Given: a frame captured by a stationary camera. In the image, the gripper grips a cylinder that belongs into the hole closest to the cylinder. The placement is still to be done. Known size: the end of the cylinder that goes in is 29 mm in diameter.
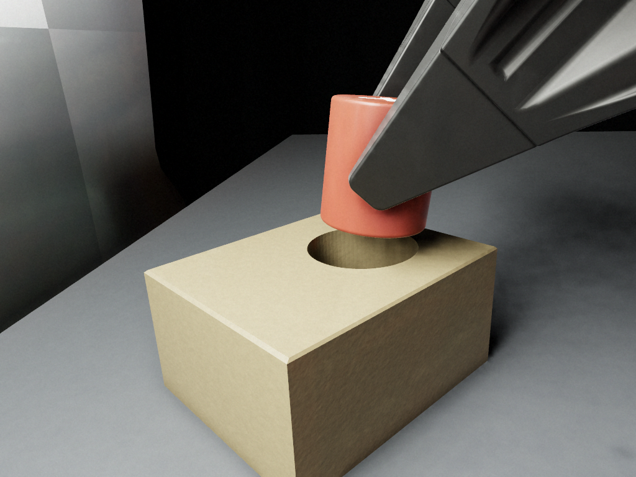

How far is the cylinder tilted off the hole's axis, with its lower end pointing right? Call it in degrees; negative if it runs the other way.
-7
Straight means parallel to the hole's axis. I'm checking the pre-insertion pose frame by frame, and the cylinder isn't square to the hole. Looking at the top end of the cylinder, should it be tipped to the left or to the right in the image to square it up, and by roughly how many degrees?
To the left, about 7°
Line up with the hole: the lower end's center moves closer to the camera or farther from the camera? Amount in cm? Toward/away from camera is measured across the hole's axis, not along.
farther, 0.1 cm
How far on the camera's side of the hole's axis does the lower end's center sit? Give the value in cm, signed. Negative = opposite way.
+0.1
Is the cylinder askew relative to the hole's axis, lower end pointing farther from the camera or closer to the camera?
closer
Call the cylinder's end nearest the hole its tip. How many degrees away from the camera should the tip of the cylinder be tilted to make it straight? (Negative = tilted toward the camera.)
2°
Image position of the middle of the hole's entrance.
[362, 245]
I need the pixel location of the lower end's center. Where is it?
[372, 222]
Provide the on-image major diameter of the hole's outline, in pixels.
111 px
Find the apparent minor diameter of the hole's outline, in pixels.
41 px
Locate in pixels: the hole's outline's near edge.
[361, 269]
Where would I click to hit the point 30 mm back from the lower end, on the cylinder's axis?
[385, 108]
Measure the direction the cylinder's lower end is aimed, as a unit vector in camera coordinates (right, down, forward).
[-0.07, 0.94, 0.32]
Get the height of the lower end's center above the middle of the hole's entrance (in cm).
0.7 cm
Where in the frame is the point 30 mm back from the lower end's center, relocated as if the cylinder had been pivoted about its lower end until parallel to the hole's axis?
[371, 108]
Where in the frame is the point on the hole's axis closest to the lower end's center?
[361, 221]
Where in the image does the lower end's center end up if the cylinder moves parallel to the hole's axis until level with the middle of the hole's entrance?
[372, 247]
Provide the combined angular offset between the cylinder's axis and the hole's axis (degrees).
7°
